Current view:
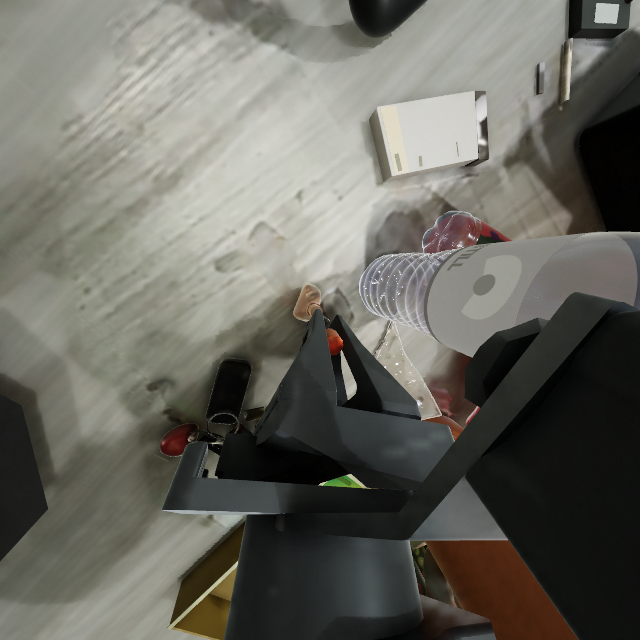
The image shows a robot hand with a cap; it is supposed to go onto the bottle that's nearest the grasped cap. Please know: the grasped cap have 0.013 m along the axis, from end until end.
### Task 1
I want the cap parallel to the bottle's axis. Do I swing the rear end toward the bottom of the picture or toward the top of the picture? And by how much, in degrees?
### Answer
4 degrees up
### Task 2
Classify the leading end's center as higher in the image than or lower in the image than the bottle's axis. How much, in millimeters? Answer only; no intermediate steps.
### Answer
9 mm lower
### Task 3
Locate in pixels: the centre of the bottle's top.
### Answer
(316, 312)
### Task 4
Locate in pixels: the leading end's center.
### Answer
(327, 337)
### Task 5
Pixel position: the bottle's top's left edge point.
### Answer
(310, 312)
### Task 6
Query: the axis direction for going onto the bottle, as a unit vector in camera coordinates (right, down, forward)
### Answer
[-0.22, -0.23, 0.95]
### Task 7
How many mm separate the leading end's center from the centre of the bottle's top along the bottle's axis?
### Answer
Can't tell exactly at this size: probably 23 to 40 mm. A closer look would help.
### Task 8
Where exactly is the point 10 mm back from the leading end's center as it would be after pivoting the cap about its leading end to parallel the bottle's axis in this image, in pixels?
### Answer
(332, 342)
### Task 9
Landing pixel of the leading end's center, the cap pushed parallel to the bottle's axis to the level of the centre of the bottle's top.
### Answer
(317, 324)
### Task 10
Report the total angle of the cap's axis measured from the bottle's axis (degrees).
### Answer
4
